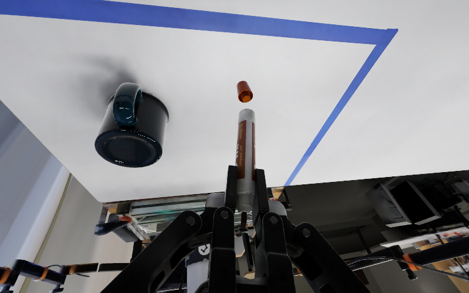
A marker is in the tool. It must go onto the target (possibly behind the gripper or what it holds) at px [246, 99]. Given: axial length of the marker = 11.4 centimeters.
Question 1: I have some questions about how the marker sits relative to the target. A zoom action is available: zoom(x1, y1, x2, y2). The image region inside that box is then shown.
zoom(200, 70, 300, 170)
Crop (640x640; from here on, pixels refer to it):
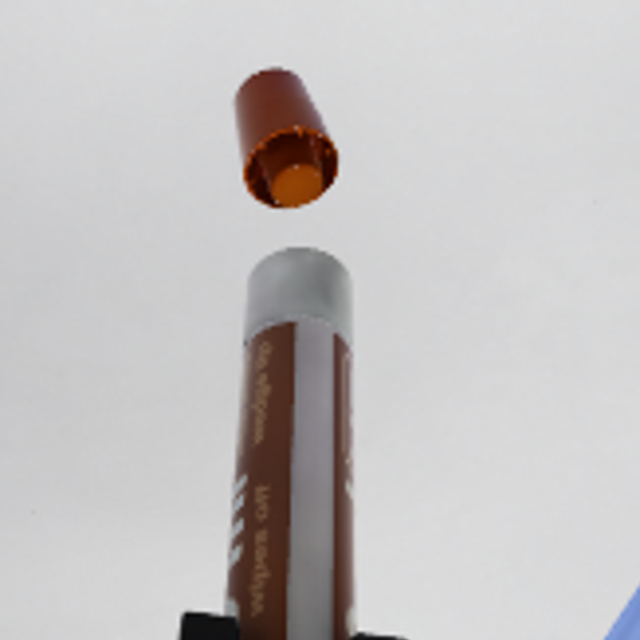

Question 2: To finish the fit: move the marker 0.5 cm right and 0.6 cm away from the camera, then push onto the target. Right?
Not yet. Tilt the marker's tail end 12.1° right and 3.8° away from the camera, pivoting on its leading end. Then make that move, and slide it straight on.
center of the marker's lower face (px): [299, 288]
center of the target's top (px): [297, 187]
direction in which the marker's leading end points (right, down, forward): [0.06, -0.77, 0.64]
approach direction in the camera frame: [-0.16, -0.76, 0.63]
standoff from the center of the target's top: 3.2 cm
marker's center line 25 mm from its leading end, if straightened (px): [333, 397]
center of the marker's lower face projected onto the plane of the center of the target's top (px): [264, 172]
